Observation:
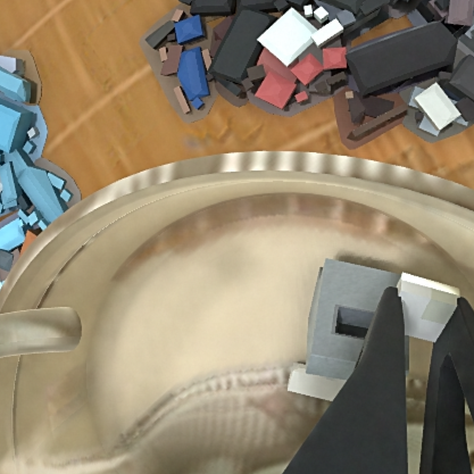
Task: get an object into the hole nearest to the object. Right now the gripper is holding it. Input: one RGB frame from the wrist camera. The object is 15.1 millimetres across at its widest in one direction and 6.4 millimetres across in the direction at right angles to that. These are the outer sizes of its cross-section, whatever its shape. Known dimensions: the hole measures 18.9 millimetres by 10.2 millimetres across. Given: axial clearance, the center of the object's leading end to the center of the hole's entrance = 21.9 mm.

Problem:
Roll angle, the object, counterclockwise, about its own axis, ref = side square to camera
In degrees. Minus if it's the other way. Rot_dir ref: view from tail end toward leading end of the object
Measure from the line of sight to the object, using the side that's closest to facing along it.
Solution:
17.8

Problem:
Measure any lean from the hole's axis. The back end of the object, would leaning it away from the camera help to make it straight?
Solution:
No

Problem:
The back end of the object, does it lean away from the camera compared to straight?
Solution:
Yes

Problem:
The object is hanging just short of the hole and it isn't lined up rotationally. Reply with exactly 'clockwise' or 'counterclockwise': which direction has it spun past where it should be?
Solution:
clockwise

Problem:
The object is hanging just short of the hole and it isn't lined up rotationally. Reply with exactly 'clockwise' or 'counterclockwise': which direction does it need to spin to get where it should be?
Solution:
counterclockwise

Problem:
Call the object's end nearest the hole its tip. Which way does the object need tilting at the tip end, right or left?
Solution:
Left

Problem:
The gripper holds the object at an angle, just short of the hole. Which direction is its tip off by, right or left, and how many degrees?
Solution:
Right, 2.4 degrees

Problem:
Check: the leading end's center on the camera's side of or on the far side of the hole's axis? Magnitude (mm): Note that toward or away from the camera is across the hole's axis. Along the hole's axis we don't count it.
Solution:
camera's side, 9.5 mm

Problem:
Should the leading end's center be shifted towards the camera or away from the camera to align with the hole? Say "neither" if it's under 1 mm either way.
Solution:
away

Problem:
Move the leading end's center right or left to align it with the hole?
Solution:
left

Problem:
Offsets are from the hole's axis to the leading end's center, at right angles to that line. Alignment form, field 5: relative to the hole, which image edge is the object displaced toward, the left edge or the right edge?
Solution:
Right edge

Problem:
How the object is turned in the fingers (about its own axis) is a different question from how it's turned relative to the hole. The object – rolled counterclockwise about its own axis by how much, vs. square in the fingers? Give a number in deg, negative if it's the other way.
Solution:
-1.1

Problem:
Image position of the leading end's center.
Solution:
(411, 327)

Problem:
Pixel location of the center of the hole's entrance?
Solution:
(365, 324)

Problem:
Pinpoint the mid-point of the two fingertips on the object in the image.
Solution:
(419, 307)

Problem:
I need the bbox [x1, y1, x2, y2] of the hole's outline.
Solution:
[335, 306, 394, 343]

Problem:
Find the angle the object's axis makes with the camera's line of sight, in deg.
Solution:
42.9°

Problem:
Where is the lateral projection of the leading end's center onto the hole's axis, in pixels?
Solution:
(385, 282)

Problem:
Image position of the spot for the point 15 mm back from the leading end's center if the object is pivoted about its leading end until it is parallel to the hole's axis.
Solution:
(431, 294)

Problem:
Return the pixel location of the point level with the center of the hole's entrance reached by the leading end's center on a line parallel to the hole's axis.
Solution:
(388, 365)
